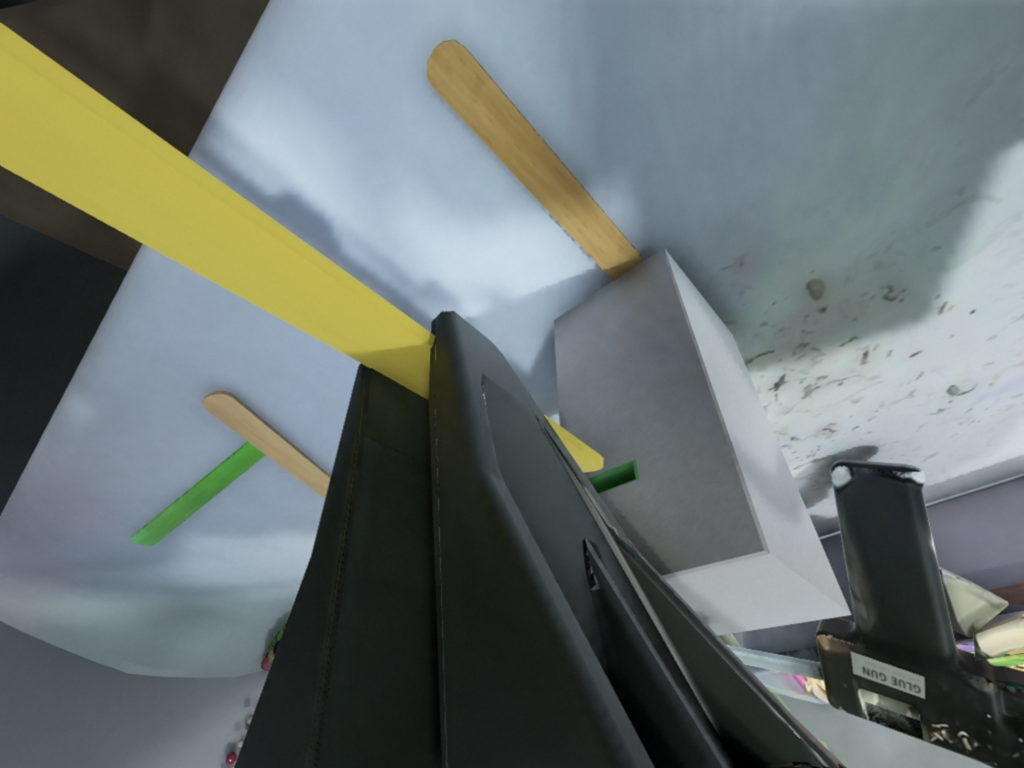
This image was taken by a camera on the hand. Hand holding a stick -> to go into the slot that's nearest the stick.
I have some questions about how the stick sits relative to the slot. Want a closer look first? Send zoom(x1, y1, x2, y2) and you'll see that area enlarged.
zoom(560, 420, 660, 520)
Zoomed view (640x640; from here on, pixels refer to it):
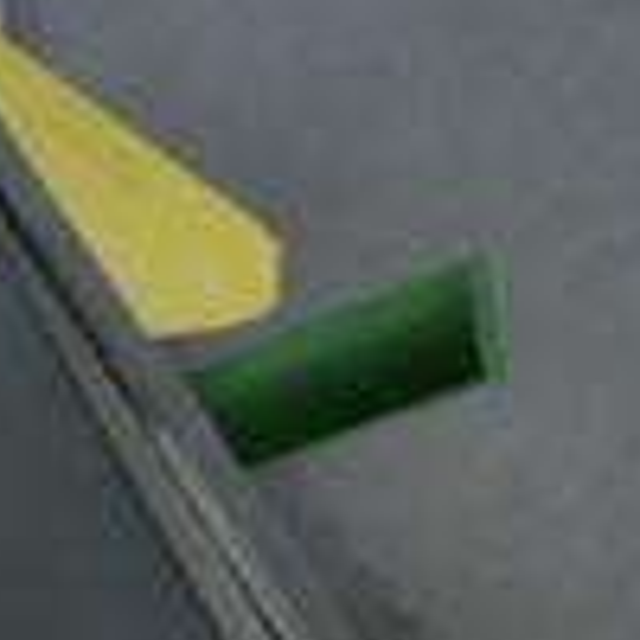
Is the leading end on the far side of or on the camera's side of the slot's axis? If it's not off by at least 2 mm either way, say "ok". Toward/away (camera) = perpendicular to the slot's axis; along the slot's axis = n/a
ok
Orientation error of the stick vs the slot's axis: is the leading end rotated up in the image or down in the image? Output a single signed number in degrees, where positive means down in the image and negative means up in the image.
-1
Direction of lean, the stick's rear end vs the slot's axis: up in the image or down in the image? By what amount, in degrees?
1° down
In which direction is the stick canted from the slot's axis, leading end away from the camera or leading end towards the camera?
away
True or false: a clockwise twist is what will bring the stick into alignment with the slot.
False
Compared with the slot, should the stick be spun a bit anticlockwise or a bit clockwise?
anticlockwise
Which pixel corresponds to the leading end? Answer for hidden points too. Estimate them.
(172, 308)
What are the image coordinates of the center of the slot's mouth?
(298, 390)
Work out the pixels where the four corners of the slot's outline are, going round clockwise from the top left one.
(129, 400), (466, 264), (486, 379), (138, 510)
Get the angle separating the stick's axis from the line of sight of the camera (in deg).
32
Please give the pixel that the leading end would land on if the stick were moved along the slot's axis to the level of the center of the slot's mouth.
(296, 388)
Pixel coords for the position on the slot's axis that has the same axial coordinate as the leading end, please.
(174, 309)
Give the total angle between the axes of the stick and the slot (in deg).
12
